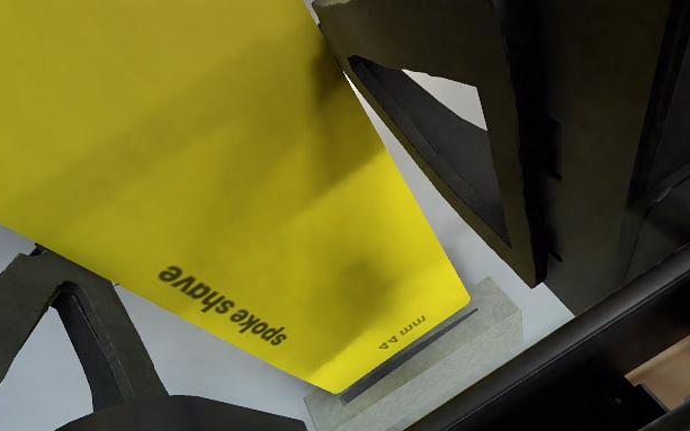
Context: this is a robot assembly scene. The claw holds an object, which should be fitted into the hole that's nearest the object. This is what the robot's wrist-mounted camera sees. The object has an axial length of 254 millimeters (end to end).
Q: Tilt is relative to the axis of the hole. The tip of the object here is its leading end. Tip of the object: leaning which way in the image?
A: Right
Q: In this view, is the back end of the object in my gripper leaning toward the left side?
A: Yes
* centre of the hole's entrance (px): (407, 354)
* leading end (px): (402, 348)
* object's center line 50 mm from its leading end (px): (352, 300)
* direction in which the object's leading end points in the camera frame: [0.46, 0.49, 0.74]
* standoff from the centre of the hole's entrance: 9 mm
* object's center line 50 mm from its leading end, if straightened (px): (366, 302)
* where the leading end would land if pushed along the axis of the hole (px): (407, 354)
